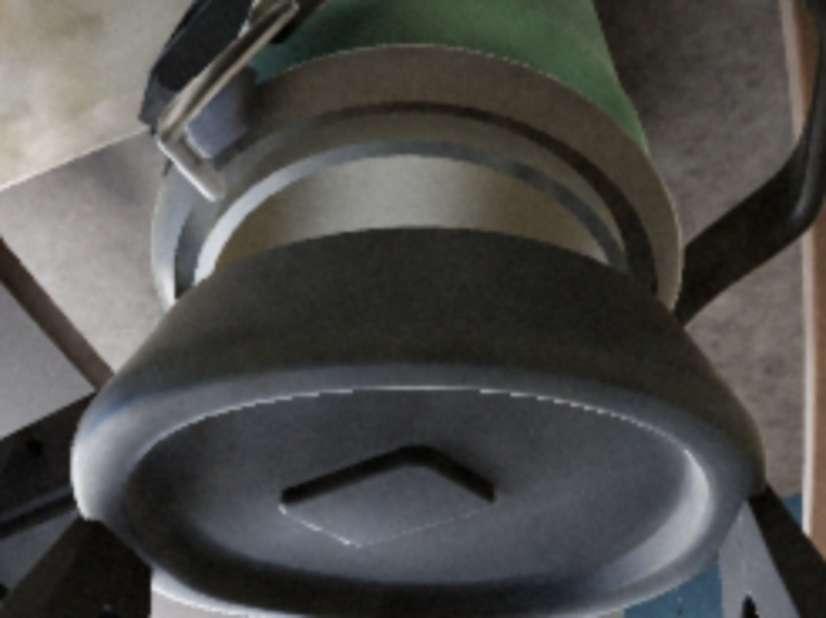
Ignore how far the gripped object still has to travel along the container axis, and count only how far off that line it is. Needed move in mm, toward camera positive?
-4 mm

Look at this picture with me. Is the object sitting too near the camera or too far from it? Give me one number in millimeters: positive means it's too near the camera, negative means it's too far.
+4 mm

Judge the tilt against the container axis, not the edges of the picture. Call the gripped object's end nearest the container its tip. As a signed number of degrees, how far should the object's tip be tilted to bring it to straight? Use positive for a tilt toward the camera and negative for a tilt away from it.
-9°

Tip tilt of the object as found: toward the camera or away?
As found, the tip is tilted 9° toward the camera.
